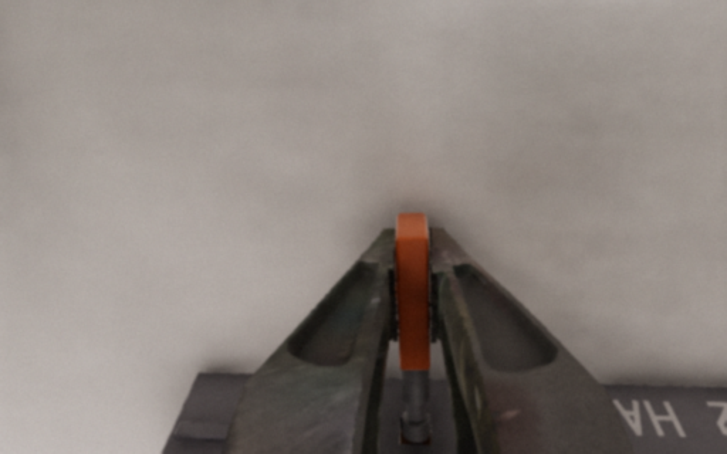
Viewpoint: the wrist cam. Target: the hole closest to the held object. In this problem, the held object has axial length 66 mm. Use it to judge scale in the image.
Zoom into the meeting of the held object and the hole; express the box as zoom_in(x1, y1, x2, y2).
zoom_in(340, 304, 490, 454)
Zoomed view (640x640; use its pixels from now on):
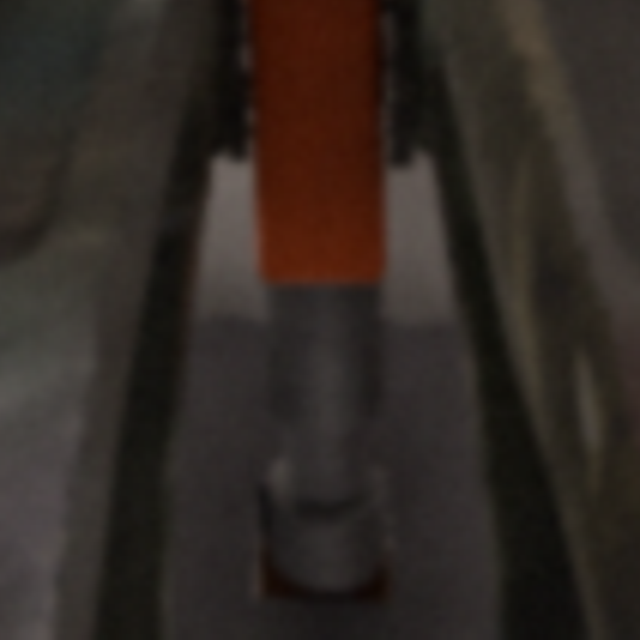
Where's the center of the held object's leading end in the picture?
(328, 557)
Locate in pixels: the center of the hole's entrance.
(323, 542)
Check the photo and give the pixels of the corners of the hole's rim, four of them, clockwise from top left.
(259, 486), (387, 490), (391, 602), (256, 596)
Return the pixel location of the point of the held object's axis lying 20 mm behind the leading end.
(322, 313)
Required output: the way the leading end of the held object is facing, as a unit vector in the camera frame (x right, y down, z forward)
[0.05, 0.94, 0.33]
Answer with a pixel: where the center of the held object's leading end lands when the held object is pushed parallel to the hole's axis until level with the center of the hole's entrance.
(328, 592)
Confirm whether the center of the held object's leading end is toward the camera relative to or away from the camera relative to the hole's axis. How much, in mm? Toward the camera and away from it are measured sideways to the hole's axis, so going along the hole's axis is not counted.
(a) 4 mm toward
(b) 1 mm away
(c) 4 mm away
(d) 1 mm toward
a
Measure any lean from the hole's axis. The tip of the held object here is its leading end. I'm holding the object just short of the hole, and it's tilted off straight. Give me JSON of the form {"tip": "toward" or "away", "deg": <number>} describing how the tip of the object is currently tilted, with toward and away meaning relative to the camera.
{"tip": "toward", "deg": 12}
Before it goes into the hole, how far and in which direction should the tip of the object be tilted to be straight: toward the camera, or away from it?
12° away from the camera
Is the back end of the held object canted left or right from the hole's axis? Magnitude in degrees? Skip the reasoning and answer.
1° left
